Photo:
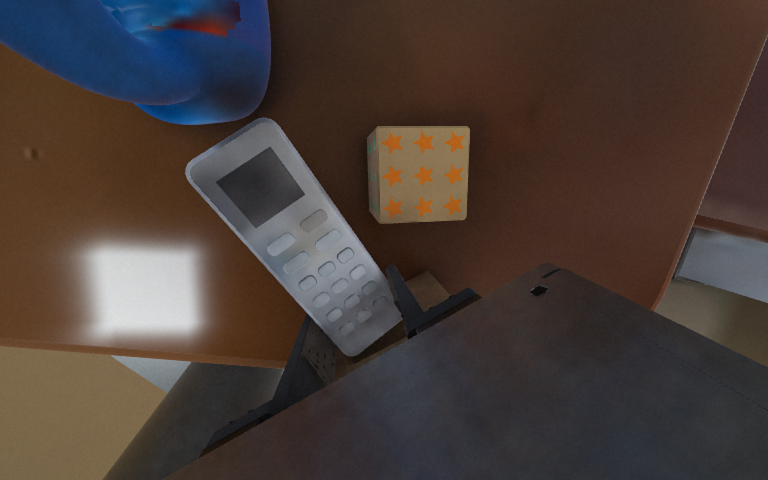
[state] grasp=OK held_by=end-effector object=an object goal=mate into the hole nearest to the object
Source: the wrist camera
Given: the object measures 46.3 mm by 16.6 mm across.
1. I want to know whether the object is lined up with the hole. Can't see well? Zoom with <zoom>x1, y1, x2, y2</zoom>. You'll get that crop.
<zoom>80, 60, 500, 480</zoom>
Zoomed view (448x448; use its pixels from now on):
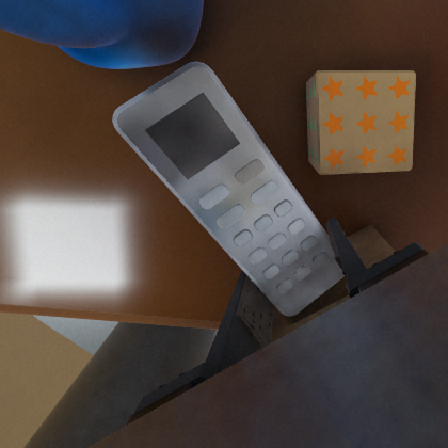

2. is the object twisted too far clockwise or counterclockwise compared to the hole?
counterclockwise

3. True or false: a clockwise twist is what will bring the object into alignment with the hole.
True

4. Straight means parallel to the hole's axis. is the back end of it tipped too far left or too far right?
left

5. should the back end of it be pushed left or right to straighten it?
right

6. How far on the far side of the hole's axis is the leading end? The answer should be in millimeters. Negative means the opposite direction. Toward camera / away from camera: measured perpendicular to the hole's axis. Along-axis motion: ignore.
4.2

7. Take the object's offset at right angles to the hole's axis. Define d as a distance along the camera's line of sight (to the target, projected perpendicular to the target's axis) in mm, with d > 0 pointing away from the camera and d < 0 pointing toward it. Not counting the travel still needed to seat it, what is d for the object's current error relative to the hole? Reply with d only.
4.2

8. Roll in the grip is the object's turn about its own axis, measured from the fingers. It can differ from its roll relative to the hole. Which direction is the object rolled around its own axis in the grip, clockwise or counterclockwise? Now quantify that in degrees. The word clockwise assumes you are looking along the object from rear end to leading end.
12° counterclockwise

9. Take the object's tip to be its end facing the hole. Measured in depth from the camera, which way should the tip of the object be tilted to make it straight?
Toward the camera

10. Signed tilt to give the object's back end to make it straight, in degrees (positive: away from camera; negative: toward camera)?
+10°

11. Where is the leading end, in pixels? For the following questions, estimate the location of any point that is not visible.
(317, 289)

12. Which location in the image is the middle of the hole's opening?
(320, 298)

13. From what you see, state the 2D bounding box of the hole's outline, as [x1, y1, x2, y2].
[282, 274, 361, 325]

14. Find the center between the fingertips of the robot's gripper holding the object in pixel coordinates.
(299, 261)

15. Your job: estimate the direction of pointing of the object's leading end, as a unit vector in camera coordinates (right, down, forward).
[0.48, 0.75, 0.45]

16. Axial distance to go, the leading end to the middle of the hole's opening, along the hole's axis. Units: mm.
3.5 mm

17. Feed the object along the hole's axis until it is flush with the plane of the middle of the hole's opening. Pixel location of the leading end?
(320, 294)
